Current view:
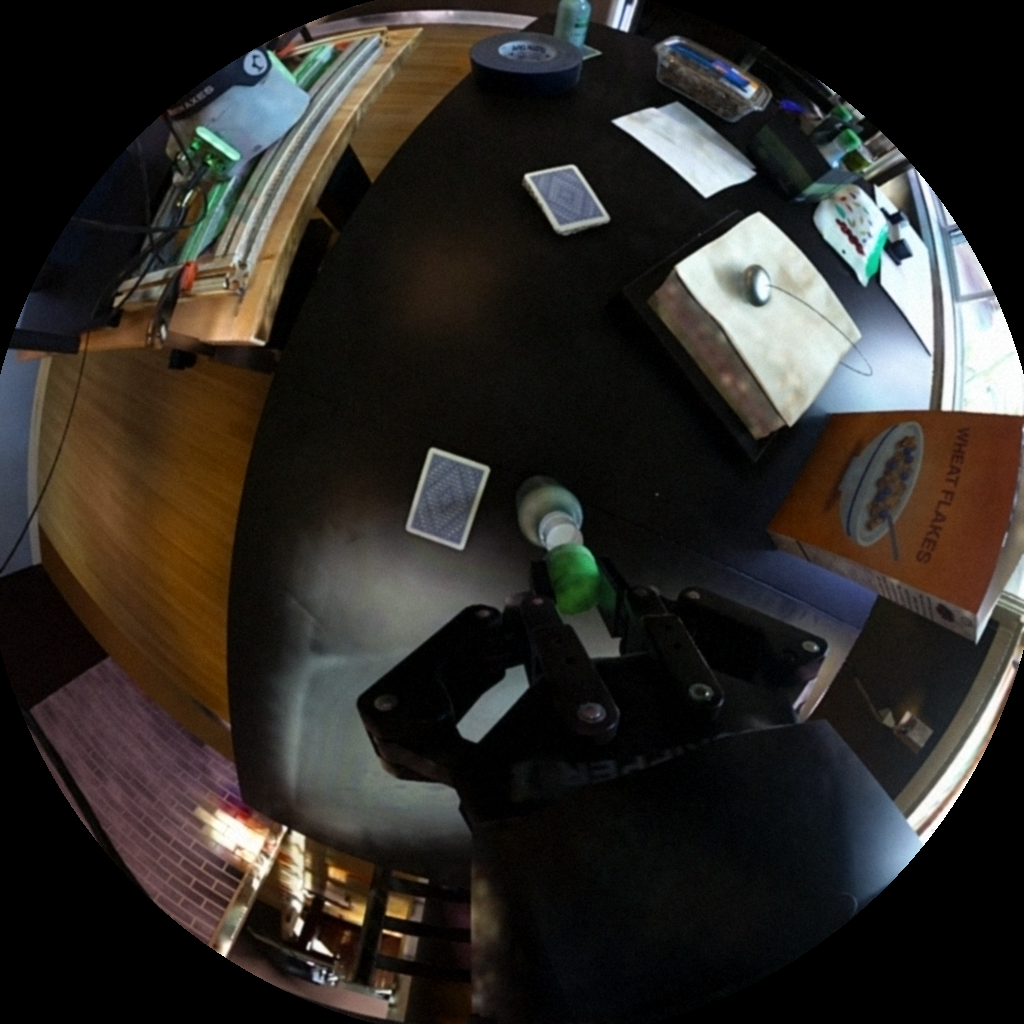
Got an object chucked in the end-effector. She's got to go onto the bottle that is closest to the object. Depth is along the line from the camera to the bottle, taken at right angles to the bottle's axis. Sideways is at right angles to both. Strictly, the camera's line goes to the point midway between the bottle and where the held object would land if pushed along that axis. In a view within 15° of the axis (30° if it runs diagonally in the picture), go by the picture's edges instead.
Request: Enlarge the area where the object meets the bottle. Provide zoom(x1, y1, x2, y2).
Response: zoom(500, 480, 630, 610)
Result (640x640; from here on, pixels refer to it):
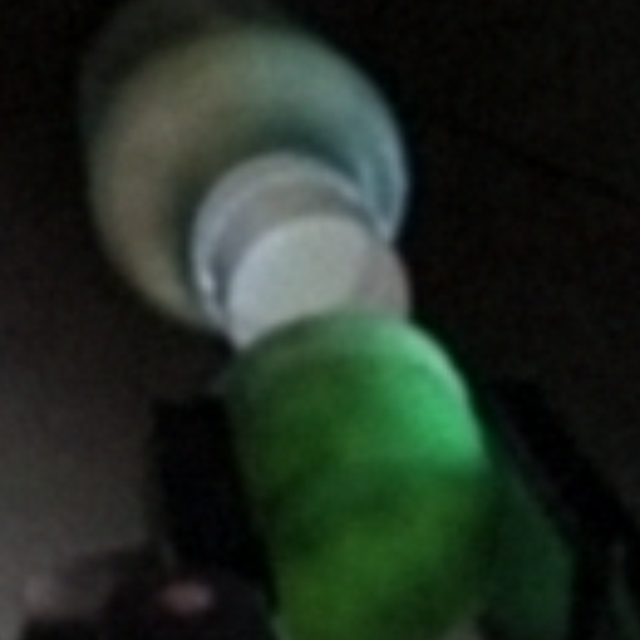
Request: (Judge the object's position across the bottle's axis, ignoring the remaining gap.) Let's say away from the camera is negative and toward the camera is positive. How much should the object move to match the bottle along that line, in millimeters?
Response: +1 mm
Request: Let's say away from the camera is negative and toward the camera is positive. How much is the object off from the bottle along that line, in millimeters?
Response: -1 mm
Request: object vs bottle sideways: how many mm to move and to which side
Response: 4 mm, right
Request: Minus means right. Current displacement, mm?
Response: 4 mm
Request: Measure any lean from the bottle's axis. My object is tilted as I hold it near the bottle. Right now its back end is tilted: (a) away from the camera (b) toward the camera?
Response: a
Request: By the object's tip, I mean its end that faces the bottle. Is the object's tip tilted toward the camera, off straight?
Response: Yes.
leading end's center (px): x=331, y=417
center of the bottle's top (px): x=318, y=306
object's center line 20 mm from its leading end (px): x=369, y=549
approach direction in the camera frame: [-0.01, -0.18, 0.98]
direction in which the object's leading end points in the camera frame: [-0.05, -0.46, 0.89]
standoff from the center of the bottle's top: 30 mm
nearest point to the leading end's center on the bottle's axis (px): x=364, y=388
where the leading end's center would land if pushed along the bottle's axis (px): x=290, y=331
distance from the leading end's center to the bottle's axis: 4 mm
